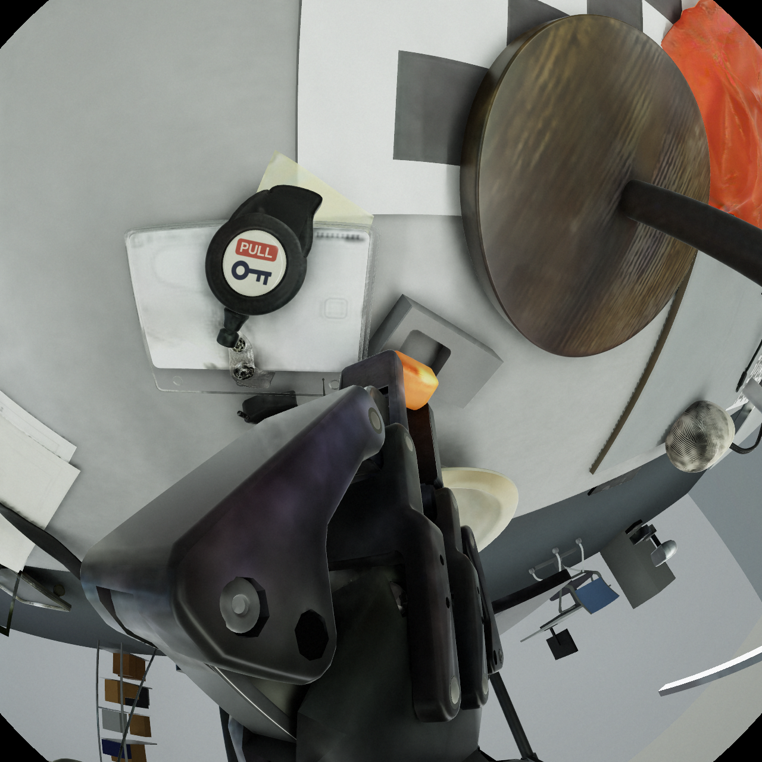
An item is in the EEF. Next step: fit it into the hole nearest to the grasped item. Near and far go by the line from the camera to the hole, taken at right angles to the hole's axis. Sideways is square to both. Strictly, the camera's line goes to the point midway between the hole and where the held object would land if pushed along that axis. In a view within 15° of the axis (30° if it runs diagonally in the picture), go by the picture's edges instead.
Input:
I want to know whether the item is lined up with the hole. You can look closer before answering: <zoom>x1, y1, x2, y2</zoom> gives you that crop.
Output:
<zoom>310, 250, 520, 460</zoom>
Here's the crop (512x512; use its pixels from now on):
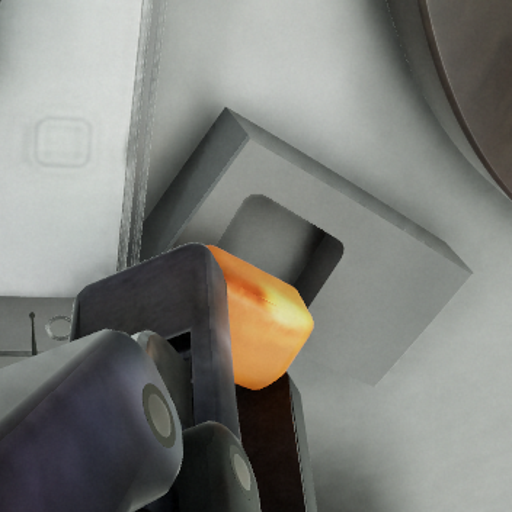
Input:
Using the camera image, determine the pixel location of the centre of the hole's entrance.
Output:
(275, 260)
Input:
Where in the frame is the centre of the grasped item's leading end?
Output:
(226, 298)
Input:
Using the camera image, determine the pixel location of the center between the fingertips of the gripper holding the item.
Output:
(193, 348)
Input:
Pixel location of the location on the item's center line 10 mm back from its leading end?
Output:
(246, 335)
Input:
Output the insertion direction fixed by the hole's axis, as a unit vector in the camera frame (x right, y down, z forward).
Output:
[-0.25, -0.59, 0.77]
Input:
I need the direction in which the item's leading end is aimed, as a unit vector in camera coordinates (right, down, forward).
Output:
[-0.25, -0.59, 0.77]
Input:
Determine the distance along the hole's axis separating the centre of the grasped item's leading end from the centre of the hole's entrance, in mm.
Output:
4.8 mm
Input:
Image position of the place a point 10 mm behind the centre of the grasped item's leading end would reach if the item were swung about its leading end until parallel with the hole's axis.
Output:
(246, 335)
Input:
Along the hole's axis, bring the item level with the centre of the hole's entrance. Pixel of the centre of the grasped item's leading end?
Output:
(218, 282)
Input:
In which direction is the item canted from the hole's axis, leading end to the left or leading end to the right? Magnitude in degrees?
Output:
0 deg
